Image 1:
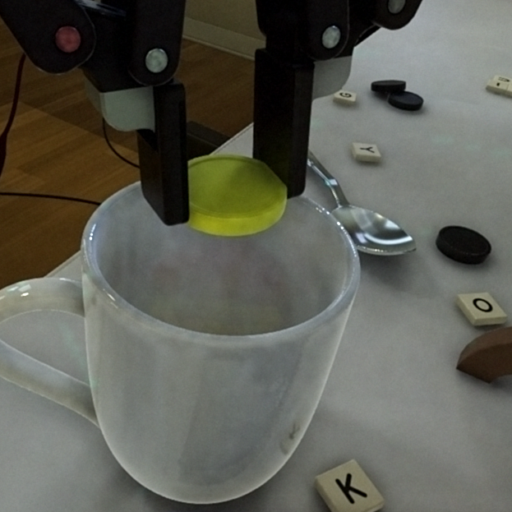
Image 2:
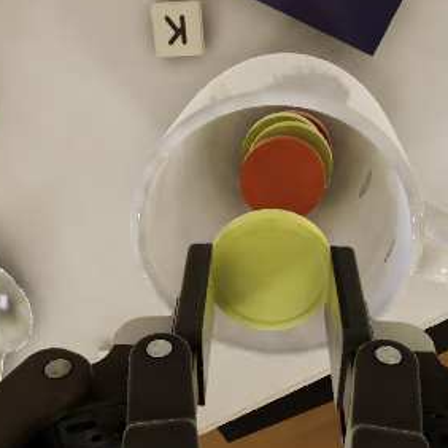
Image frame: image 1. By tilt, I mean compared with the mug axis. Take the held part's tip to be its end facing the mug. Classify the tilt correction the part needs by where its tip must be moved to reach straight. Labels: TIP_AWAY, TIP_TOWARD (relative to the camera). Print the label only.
TIP_TOWARD
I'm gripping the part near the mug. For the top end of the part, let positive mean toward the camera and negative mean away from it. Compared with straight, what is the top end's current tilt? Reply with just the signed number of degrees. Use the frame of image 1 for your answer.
1.8
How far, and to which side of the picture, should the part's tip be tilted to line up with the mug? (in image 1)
3.2° to the left
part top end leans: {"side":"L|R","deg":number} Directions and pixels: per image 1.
{"side":"L","deg":3.2}
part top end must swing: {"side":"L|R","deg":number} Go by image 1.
{"side":"R","deg":3.2}
